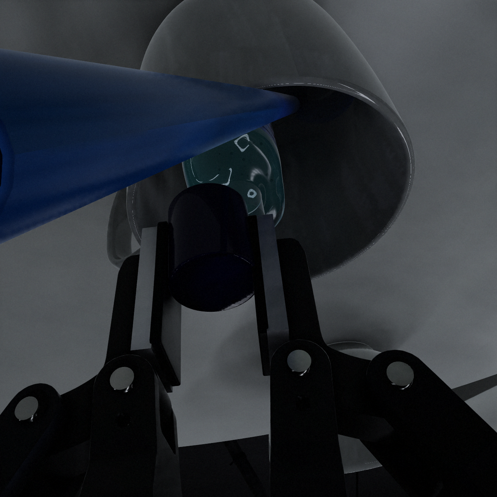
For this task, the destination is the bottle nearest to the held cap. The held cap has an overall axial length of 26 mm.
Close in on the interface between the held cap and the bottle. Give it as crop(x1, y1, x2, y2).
crop(60, 80, 300, 320)
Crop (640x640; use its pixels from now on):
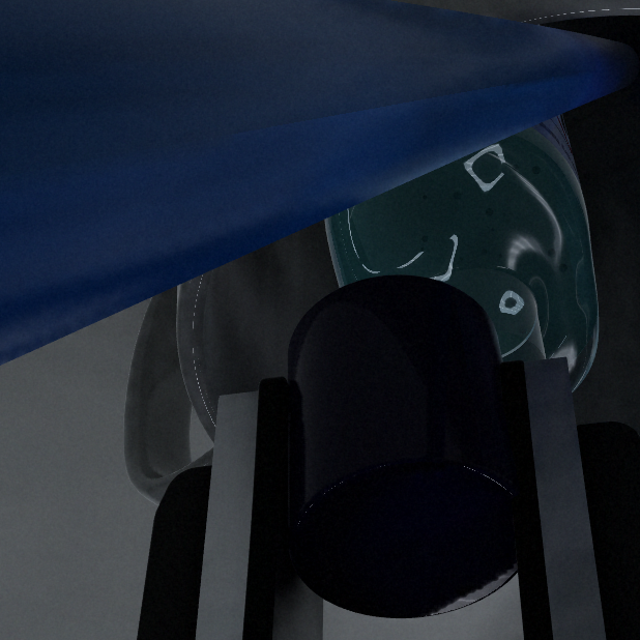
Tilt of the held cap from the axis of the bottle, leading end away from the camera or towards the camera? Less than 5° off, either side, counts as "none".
none
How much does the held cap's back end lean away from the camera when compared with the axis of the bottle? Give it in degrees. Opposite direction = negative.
-3
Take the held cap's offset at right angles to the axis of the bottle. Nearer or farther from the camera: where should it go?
farther
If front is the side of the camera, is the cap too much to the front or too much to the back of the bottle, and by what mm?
Too much to the front, 7.7 mm.
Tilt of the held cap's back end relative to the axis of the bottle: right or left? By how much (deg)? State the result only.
0°
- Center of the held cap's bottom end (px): (394, 355)
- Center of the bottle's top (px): (472, 317)
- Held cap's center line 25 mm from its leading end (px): (413, 536)
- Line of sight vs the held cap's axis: 42°
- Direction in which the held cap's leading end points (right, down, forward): [-0.13, -0.72, 0.68]
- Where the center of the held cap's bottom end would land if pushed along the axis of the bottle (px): (386, 277)
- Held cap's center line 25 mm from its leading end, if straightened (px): (412, 545)
